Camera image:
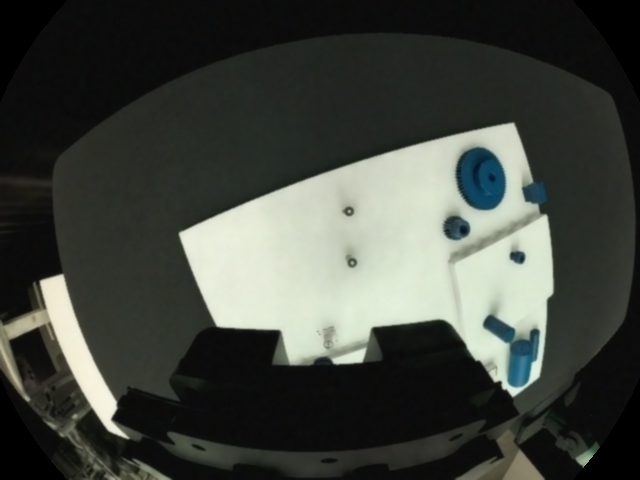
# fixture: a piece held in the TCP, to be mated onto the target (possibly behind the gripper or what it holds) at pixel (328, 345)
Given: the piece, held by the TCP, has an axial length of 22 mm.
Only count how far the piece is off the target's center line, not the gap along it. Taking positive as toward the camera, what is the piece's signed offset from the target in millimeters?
+11.3 mm
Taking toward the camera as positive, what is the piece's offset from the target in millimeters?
11.3 mm
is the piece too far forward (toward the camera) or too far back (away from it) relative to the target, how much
too far forward, 11.3 mm
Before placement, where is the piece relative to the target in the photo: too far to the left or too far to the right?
It's too far to the left.
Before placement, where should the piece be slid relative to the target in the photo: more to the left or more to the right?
It should be slid more to the right.
